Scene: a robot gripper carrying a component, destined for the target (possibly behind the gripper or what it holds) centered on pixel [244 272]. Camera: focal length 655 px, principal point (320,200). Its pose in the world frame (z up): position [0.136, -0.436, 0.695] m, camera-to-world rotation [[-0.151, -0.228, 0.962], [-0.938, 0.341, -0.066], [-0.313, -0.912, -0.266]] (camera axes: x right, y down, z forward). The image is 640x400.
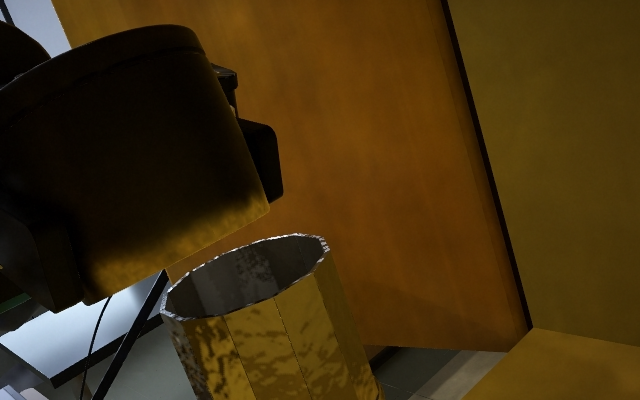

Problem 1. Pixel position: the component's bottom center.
(182,258)
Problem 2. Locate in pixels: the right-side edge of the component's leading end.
(271,212)
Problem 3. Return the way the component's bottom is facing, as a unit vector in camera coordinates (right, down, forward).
[0.45, 0.89, 0.04]
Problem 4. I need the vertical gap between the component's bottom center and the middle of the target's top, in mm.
14.1
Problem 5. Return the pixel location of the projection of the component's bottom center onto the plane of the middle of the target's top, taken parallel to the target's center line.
(202,306)
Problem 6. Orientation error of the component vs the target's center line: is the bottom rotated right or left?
Right
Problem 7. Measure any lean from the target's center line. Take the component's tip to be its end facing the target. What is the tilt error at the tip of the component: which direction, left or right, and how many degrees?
Right, 5°
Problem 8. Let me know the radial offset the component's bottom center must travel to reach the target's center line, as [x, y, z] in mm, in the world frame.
[13.6, -12.2, 0.0]
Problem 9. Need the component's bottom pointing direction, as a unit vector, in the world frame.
[-0.23, -0.12, -0.97]
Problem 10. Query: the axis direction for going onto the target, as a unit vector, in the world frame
[0.00, 0.00, -1.00]
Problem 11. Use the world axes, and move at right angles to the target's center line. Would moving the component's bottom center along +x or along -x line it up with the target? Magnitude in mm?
13.6 mm +x
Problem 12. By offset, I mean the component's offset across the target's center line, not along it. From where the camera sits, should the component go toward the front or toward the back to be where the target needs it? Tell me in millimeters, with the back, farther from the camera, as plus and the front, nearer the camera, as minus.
+12.0 mm
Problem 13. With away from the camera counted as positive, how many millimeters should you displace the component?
12.0 mm
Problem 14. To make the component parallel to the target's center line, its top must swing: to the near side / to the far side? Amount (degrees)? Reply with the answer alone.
14° to the near side
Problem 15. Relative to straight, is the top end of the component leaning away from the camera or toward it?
It leans 14 degrees away from the camera.
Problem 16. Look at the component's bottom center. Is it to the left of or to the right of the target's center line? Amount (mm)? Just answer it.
13.8 mm left
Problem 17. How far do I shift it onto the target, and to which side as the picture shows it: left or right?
13.8 mm to the right
